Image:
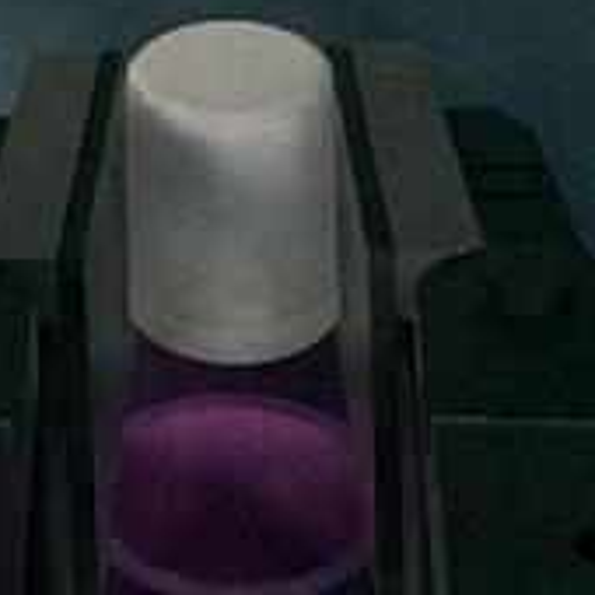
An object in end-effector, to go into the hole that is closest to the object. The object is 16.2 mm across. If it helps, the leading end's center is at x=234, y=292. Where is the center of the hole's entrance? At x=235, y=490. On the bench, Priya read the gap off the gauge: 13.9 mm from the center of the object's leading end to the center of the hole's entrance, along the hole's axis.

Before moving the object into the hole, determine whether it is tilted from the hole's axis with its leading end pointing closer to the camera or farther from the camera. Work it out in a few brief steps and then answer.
If it were straight, the object would be seen about 59° from end-on
It's seen about 53° from end-on
Its tail end leans 59 - 53 = 6° closer to the camera, so its leading end points farther from the camera
So: Farther
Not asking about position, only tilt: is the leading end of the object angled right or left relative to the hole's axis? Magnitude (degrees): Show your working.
Leading end at x=234, y=292
10 mm back along its center line: x=232, y=173
If it were straight, that would be at x=233, y=166
The difference has a component of 1.1 px left
At about 13.91 px/mm, that's 1.1 / 13.91 = 0.1 mm
Its tail end leans asin(0.1 / 10) = 1° that way, so its leading end points right
So: Right, 1°
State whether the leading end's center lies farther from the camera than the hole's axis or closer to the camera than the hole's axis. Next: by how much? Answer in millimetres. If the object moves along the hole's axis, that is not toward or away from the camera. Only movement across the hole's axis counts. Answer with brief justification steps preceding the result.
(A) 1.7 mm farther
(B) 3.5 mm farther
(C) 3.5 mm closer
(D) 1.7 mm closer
Leading end at x=234, y=292, hole at x=235, y=490
Gap along the axis ≈ 13.9 mm
Pushed straight in, it lands at x=235, y=460
Its miss has a component of 30.3 px farther from the camera
Scale that way ≈ 8.57 px/mm
Offset = 30.3 / 8.57 = 3.5 mm
So: B
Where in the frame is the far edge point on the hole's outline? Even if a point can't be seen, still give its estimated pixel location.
x=234, y=407
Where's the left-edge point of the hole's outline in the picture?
x=96, y=487
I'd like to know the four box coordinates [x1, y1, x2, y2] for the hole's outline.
[97, 407, 373, 585]
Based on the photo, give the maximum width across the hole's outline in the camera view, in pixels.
277 px
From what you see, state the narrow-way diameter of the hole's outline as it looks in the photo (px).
177 px
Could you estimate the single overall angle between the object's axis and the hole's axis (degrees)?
5°
